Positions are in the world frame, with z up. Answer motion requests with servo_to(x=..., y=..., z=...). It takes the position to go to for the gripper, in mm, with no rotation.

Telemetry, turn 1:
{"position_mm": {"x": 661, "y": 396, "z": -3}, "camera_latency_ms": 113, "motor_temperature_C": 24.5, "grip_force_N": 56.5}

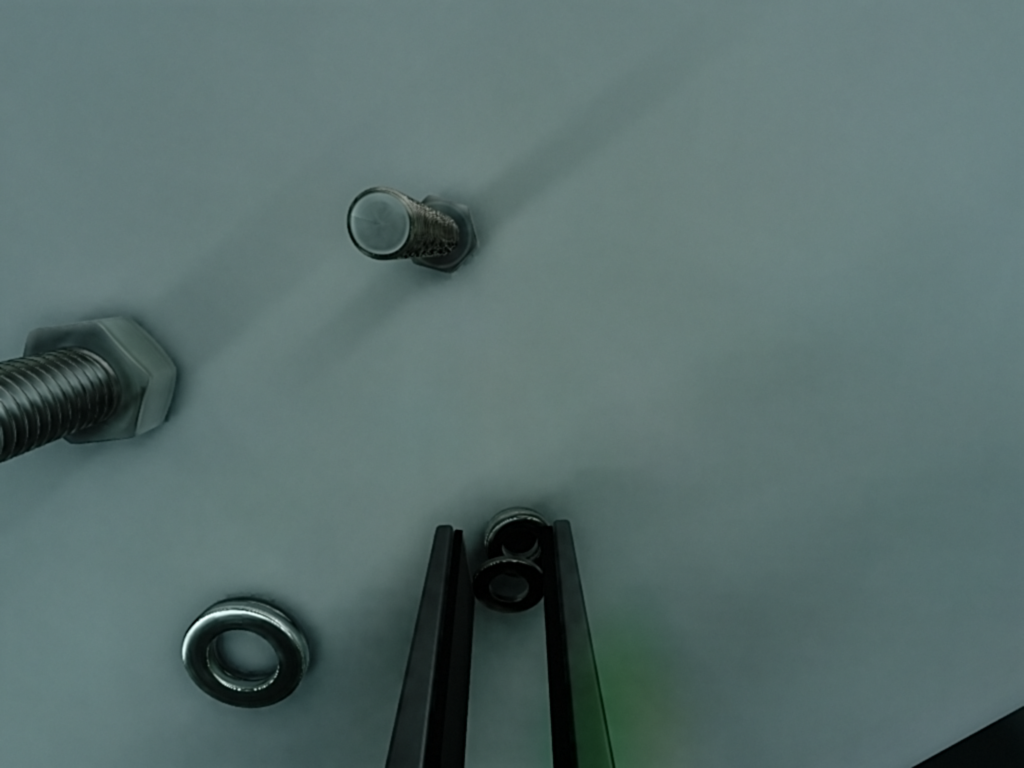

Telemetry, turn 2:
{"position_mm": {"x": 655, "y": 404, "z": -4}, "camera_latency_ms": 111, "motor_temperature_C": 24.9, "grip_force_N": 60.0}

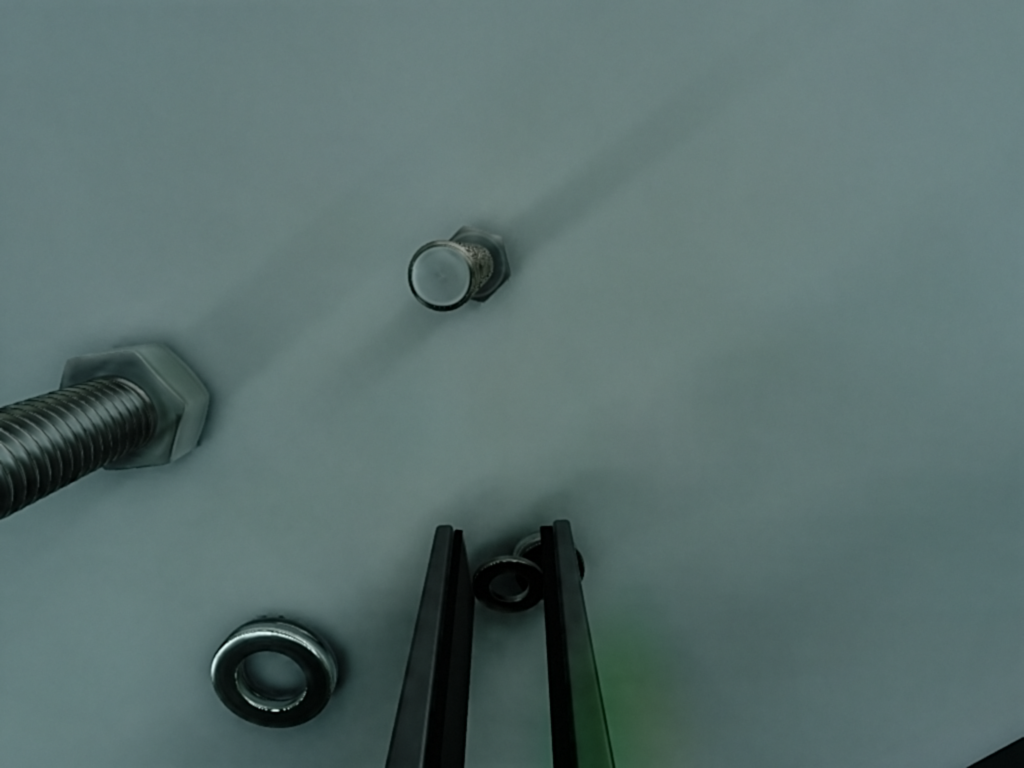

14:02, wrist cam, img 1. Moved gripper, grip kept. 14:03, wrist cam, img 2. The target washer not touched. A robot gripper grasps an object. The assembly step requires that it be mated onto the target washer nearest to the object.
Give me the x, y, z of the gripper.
{"x": 655, "y": 404, "z": -4}
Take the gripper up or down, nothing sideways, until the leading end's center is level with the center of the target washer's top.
servo_to(x=655, y=404, z=-8)
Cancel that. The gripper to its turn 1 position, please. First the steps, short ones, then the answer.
Now at {"x": 655, "y": 404, "z": -4}
Move by {"x": 6, "y": -8, "z": 1}
x: 655 + 6 = 661
y: 404 - 8 = 396
z: -4 + 1 = -3
=> servo_to(x=661, y=396, z=-3)
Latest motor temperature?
24.9 C
